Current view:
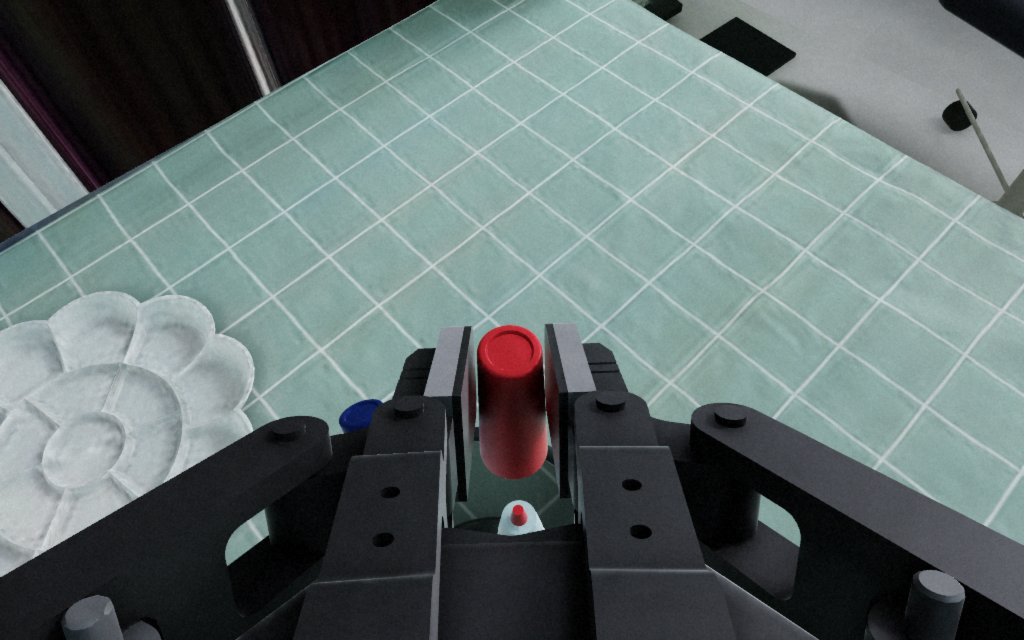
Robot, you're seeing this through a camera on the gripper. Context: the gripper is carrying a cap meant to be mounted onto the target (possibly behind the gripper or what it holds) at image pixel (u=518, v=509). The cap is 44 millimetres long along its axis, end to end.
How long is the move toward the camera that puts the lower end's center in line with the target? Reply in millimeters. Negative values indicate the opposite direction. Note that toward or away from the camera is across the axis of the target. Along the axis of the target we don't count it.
8.3

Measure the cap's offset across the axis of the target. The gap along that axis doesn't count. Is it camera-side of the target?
No.

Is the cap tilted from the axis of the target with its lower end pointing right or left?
left

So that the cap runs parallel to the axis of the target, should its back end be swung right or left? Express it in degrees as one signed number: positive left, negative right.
1.7

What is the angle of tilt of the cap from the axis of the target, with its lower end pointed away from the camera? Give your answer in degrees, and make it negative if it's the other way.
-3.8

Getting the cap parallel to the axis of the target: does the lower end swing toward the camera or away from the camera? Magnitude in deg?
away, 3.8°
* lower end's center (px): (513, 448)
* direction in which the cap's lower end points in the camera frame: [0.02, 0.60, 0.80]
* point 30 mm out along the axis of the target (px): (513, 471)
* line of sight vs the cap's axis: 26.3°
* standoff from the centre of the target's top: 23.9 mm
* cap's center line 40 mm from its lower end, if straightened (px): (505, 373)
